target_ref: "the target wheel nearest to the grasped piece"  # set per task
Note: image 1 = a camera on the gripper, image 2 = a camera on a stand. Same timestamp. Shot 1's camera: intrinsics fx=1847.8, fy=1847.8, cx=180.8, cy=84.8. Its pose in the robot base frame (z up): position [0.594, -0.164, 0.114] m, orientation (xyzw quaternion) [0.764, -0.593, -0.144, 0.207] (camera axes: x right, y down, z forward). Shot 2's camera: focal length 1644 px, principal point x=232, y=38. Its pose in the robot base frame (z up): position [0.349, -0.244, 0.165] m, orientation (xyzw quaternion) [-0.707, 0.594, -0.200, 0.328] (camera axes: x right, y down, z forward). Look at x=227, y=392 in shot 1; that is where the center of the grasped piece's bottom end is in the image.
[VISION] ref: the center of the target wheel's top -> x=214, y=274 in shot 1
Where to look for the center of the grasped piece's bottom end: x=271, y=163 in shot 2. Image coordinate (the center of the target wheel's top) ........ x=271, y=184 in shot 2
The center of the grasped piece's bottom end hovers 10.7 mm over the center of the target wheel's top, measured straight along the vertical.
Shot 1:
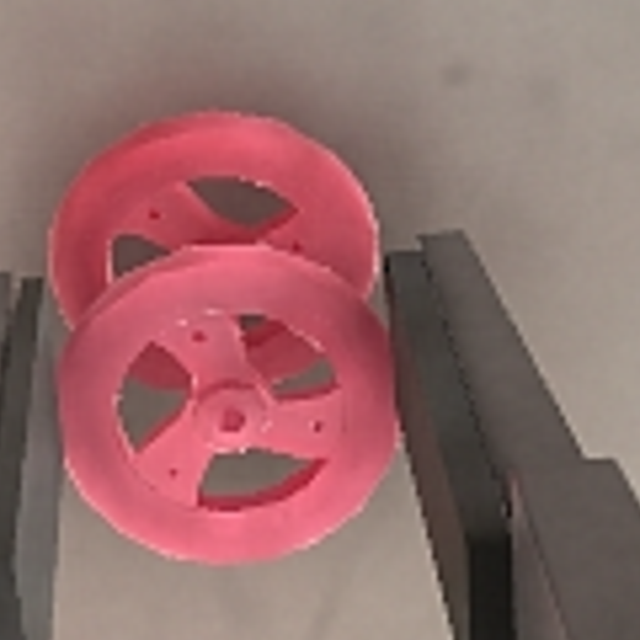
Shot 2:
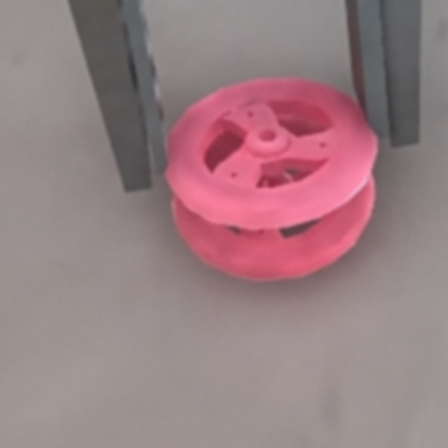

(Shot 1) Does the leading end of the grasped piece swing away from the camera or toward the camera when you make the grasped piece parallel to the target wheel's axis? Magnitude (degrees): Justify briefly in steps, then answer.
If it were straight, the grasped piece would be seen about 39° from end-on
It's seen about 29° from end-on
Its rear end leans 39 - 29 = 10° toward the camera, so its leading end points away from the camera
Final answer: toward, 10 deg
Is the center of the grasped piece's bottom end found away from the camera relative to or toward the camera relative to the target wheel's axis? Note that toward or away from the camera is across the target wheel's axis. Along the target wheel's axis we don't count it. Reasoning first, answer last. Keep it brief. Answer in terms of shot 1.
Shot 1: leading end at x=227, y=392, target wheel at x=214, y=274
Shot 2: leading end at x=271, y=163, target wheel at x=271, y=184
Let g be the gap along the axis, d the offset away from shot 1's camera, and s the offset to the right in shot 1
s ≈ 0.4 mm
In shot 1 it looks 10.4 mm out along the axis: 0.58 g + 0.82 d = 10.4
In shot 2 it looks 3.0 mm out along the axis: 0.64 g - 0.77 d + 0.01 s = 3.0
Solving: g = 10.8 mm, d = 5.1 mm
Final answer: away
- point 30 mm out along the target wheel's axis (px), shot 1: x=230, y=497
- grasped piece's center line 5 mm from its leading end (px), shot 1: x=230, y=421
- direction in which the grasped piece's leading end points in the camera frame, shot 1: [-0.02, -0.34, 0.94]
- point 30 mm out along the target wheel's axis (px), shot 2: x=251, y=45
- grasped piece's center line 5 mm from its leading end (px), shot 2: x=267, y=136
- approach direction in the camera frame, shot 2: [0.11, 0.70, 0.70]
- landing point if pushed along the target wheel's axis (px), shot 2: x=277, y=210
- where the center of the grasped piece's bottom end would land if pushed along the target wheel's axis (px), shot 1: x=221, y=319
